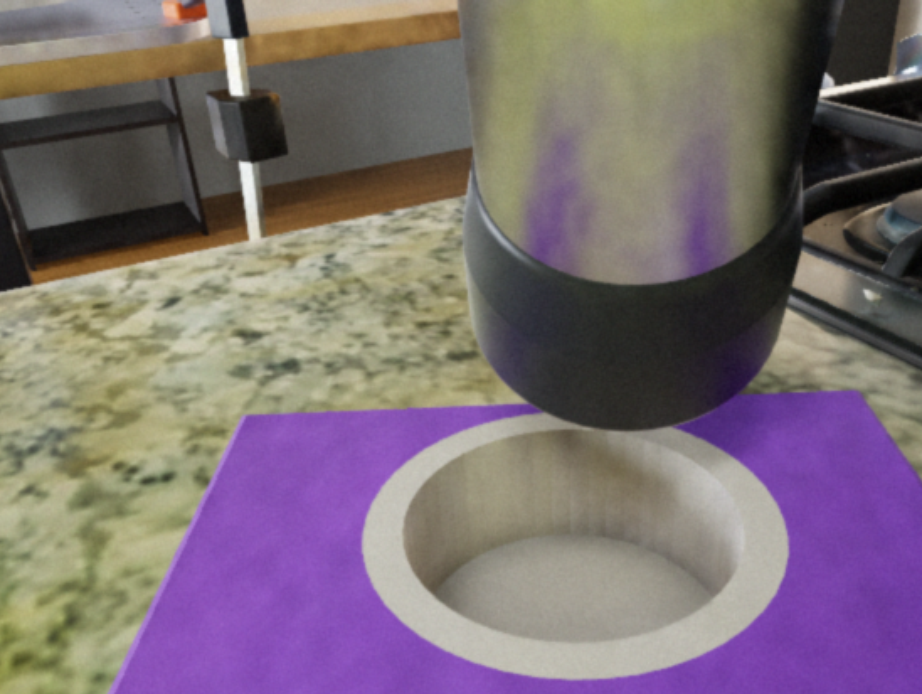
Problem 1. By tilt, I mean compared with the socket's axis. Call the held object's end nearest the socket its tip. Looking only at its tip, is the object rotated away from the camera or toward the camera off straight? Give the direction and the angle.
Away from the camera, 32°

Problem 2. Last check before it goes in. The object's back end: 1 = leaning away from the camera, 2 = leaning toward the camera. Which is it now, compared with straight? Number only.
2

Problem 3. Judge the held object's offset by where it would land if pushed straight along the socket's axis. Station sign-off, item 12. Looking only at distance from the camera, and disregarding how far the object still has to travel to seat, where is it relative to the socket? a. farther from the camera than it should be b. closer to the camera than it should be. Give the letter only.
a

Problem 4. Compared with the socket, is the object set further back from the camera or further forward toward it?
Further back

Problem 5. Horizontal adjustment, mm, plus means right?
-8.5 mm

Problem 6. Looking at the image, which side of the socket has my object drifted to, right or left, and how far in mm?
Right, 8.5 mm

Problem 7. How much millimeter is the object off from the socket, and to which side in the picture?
8.5 mm to the right
